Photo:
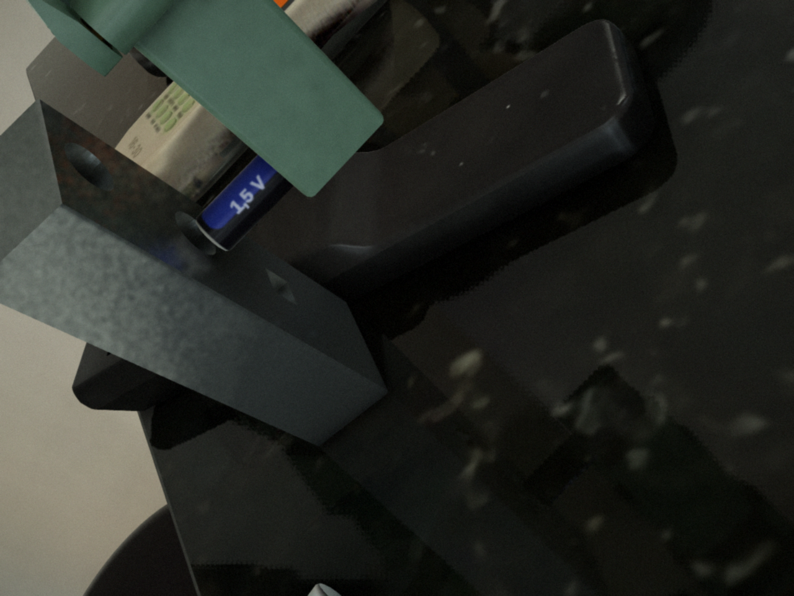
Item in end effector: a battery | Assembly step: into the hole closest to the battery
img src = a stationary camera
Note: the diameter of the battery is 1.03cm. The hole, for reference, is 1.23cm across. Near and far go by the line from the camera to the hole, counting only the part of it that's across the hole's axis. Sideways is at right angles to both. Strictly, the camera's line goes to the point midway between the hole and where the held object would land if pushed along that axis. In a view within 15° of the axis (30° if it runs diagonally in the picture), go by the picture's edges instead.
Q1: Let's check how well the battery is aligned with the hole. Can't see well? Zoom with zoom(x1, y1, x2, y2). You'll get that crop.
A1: zoom(110, 150, 300, 340)
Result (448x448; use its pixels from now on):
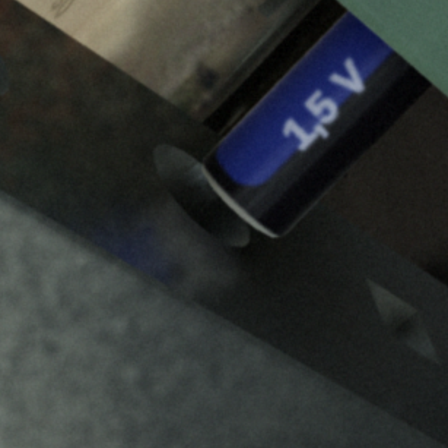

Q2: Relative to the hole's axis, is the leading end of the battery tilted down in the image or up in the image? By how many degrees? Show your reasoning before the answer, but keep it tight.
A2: Leading end at (236, 204)
20 mm back along its center line: (385, 52)
If it were straight, that would be at (392, 68)
The difference has a component of 16.2 px up in the image
At about 11.02 px/mm, that's 16.2 / 11.02 = 1.5 mm
Its back end leans asin(1.5 / 20) = 4° that way, so its leading end points down in the image
Answer: Down, 4 deg

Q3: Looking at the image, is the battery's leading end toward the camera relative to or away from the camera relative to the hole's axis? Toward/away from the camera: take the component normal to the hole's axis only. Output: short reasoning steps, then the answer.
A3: Leading end at (236, 204), hole at (202, 195)
Gap along the axis ≈ 2.7 mm
Pushed straight in, it lands at (216, 222)
Its miss has a component of 7.4 px toward the camera
Scale that way ≈ 3.72 px/mm
Offset = 7.4 / 3.72 = 2.0 mm
Answer: Toward

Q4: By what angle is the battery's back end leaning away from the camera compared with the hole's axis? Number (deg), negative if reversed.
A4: +11

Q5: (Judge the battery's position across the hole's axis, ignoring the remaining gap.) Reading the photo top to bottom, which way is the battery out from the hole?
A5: Toward the bottom

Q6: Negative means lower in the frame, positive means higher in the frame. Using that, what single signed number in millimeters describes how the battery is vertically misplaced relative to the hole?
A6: -2.7 mm
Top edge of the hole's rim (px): (157, 146)
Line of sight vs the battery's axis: 81 deg
